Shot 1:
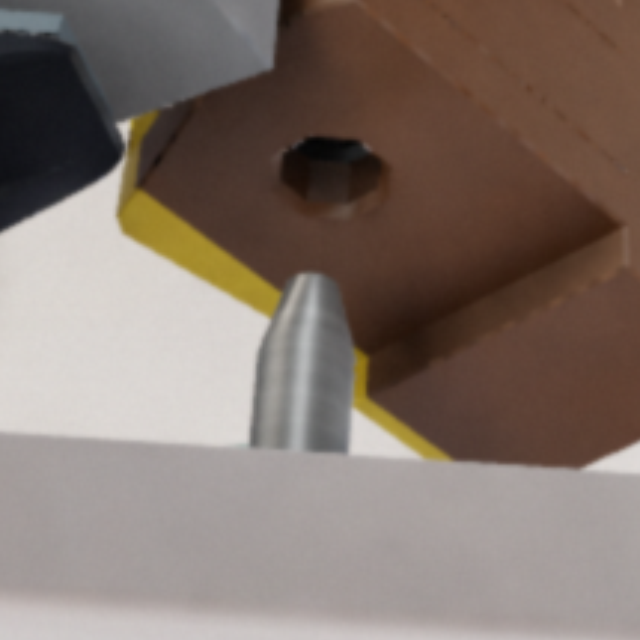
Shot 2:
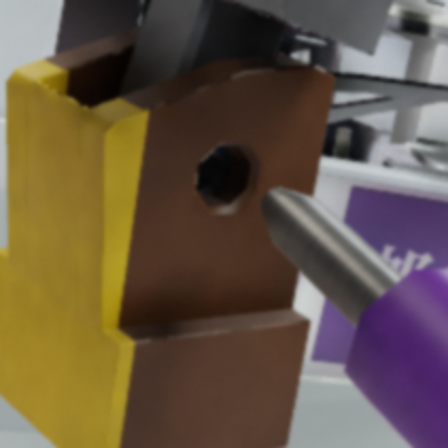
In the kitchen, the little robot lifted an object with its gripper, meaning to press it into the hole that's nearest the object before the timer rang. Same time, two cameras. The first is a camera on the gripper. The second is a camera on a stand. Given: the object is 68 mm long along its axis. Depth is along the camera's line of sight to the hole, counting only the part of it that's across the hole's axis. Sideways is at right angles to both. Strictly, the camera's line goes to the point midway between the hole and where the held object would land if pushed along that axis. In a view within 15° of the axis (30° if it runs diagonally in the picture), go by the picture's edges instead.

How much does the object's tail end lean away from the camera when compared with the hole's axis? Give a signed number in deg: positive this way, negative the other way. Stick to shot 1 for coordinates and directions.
10.7
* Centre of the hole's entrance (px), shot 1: [329, 177]
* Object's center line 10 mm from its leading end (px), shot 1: [302, 408]
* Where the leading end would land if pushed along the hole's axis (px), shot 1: [320, 177]
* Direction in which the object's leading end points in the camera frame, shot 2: [-0.55, -0.46, 0.70]
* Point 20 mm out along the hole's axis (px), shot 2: [332, 234]
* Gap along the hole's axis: 10 mm

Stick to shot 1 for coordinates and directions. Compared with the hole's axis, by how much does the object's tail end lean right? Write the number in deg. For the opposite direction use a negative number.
-0.6
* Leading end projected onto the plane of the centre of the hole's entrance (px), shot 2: [224, 174]
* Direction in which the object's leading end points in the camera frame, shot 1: [0.05, -0.83, 0.55]
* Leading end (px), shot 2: [274, 201]
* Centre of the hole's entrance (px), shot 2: [227, 178]

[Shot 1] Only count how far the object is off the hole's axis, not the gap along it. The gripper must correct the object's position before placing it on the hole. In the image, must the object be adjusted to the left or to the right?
To the right
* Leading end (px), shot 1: [312, 282]
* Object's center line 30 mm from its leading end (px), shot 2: [416, 336]
